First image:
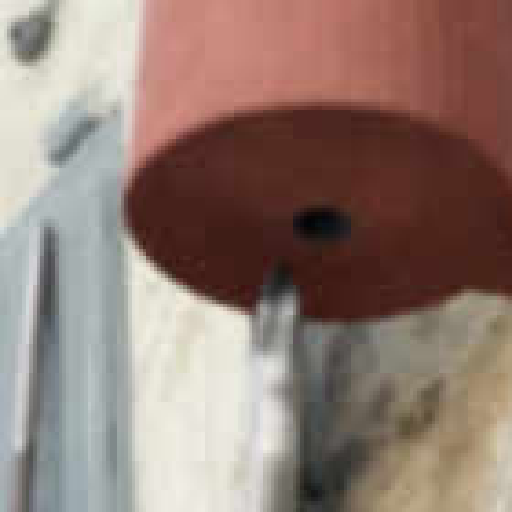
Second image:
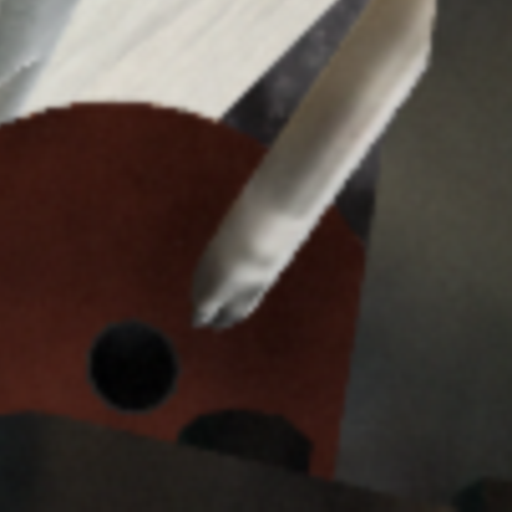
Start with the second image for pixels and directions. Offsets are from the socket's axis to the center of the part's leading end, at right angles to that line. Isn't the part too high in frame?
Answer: Yes

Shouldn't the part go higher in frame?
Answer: No

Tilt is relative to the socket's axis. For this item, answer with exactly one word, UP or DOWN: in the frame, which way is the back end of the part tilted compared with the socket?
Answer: UP

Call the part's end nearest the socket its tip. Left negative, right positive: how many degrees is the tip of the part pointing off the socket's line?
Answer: -2°

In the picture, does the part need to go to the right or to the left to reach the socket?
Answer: It needs to go to the left.
